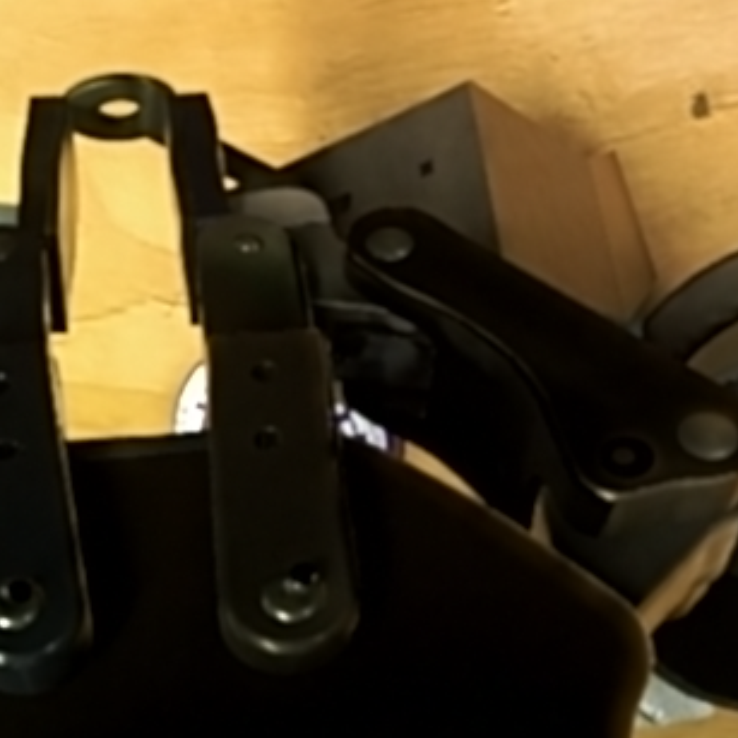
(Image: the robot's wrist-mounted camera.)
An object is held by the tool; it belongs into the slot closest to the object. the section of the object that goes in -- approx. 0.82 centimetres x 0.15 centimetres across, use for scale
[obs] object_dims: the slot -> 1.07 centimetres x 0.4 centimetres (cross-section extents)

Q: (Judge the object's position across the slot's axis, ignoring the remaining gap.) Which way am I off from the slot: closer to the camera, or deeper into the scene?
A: Deeper into the scene.

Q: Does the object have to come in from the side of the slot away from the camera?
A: Yes
